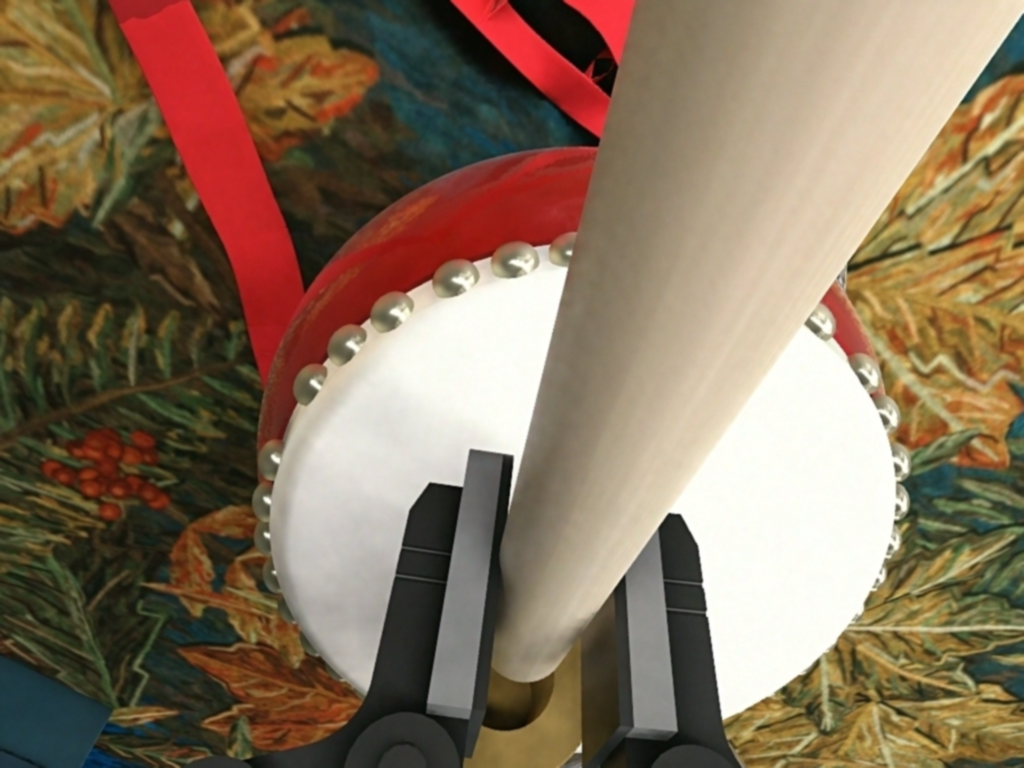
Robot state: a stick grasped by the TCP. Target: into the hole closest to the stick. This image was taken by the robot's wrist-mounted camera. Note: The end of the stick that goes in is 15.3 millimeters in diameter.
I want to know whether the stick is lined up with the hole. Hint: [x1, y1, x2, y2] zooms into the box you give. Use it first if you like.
[390, 428, 730, 768]
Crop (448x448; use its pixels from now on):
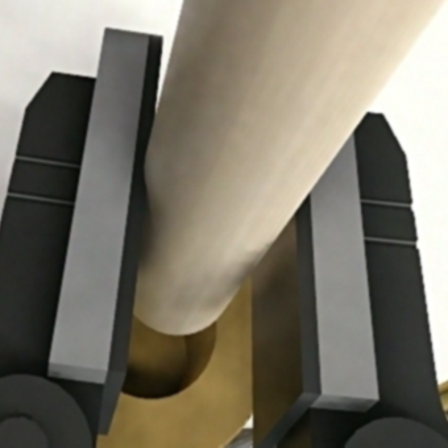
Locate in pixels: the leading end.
(174,277)
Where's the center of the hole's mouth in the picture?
(148,321)
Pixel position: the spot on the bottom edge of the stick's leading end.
(175,337)
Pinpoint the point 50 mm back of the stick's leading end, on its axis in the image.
(248,115)
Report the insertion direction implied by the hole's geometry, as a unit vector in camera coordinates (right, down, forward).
[-0.22, 0.60, 0.77]
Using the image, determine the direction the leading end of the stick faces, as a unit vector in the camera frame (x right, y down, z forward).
[-0.12, 0.58, 0.80]
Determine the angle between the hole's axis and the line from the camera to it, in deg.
19°
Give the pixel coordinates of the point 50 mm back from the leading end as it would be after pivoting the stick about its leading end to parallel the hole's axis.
(304,100)
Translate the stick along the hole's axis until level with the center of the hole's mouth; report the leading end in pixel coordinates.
(163,293)
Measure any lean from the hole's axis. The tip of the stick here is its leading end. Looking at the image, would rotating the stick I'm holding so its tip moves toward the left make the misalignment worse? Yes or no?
No
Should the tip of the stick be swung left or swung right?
It should be swung left.
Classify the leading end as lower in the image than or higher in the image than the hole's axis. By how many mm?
higher, 4 mm
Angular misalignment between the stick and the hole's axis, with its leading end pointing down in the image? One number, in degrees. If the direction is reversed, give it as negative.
-2
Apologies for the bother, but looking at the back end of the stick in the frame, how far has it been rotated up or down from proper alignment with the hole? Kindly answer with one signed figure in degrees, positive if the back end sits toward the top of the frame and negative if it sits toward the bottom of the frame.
-2°
